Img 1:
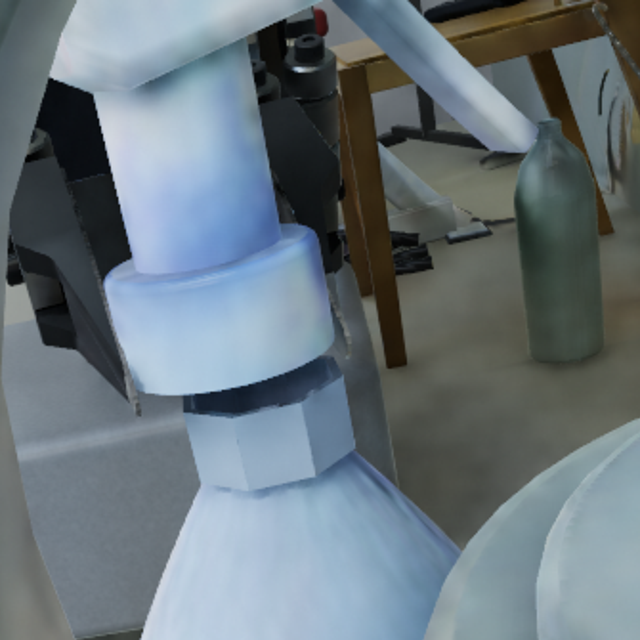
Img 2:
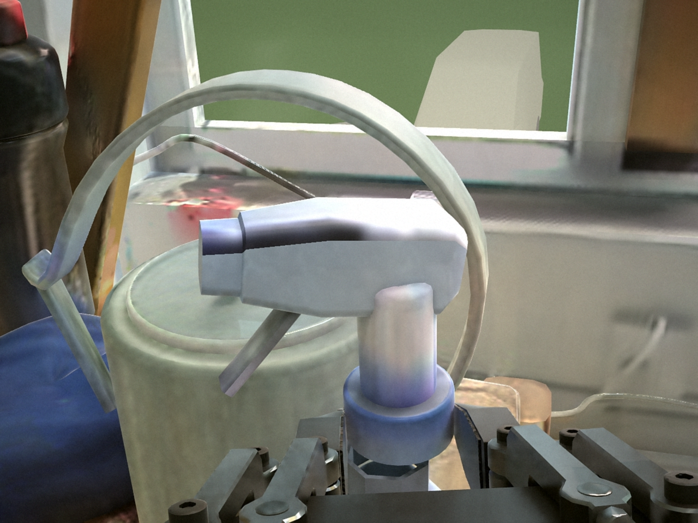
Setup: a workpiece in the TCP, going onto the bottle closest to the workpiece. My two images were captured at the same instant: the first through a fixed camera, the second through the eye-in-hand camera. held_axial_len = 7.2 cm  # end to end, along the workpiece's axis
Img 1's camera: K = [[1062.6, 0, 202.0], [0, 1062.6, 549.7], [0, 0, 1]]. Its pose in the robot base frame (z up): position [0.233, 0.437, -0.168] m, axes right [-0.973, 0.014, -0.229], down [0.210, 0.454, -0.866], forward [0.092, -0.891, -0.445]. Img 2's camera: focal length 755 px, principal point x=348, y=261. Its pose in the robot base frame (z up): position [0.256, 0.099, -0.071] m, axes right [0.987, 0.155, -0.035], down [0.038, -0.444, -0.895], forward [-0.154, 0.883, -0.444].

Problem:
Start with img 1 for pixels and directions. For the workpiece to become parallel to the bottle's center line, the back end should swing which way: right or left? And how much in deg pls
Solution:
1° left
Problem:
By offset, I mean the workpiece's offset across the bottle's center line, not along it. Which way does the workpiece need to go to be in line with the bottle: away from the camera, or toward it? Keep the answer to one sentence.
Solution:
It needs to go away from the camera.
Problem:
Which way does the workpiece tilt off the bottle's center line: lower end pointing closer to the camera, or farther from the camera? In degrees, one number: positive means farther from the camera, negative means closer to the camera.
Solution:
-1
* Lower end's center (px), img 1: x=230, y=355
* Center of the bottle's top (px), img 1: x=259, y=383
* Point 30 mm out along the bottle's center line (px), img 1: x=217, y=191
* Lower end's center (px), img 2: x=399, y=427
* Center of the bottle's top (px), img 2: x=387, y=450
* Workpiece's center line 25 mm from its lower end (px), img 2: x=397, y=358
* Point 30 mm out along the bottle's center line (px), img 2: x=385, y=366
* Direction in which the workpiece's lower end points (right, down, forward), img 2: [0.05, 0.89, 0.45]
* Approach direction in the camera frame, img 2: [0.03, 0.90, 0.44]
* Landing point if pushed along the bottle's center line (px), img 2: x=399, y=444
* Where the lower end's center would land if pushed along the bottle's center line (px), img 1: x=239, y=394
